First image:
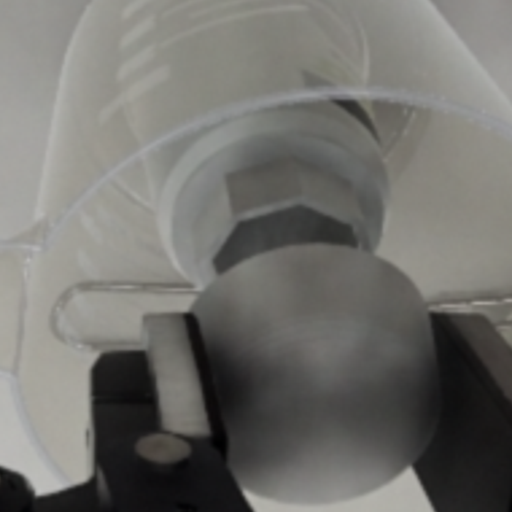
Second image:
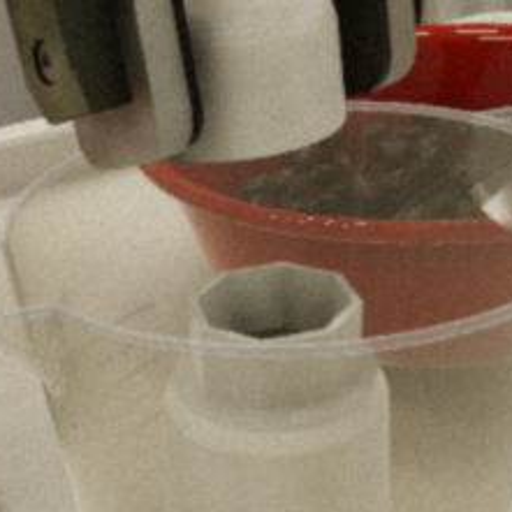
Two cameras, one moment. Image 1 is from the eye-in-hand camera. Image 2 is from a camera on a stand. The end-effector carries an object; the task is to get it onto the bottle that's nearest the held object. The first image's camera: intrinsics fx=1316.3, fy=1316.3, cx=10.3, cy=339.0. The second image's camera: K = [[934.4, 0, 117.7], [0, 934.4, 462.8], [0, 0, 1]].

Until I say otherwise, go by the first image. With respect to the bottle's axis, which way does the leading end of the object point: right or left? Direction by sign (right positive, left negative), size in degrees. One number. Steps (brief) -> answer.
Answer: Leading end at [302, 349]
10 mm back along its center line: [314, 399]
If it were straight, that would be at [313, 400]
The difference has a component of 0.8 px right
At about 8.42 px/mm, that's 0.8 / 8.42 = 0.1 mm
Its tail end leans asin(0.1 / 10) = 1° that way, so its leading end points left
Answer: -1
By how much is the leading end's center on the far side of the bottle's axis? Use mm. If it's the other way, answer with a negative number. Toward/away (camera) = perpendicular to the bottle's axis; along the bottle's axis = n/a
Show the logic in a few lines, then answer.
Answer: The first image: leading end at [302, 349], bottle at [287, 272]
The second image: leading end at [227, 121], bottle at [272, 300]
Let g be the gap along the axis, d the offset away from the first image's camera, and s the offset to the right in the first image
s ≈ -0.3 mm
In the first image it looks 9.9 mm out along the axis: 0.59 g + 0.81 d = 9.9
In the second image it looks 24.9 mm out along the axis: 0.88 g - 0.26 d + 0.39 s = 24.9
Solving: g = 26.4 mm, d = -7.0 mm
Answer: -7.0
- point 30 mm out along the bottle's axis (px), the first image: [317, 406]
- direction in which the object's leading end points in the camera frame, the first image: [0.03, -0.61, 0.79]
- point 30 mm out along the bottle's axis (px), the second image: [269, 98]
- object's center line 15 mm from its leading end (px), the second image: [222, 3]
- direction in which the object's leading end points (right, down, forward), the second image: [0.11, 0.80, 0.60]
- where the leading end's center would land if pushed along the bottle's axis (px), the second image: [234, 291]
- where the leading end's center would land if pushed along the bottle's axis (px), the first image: [276, 235]
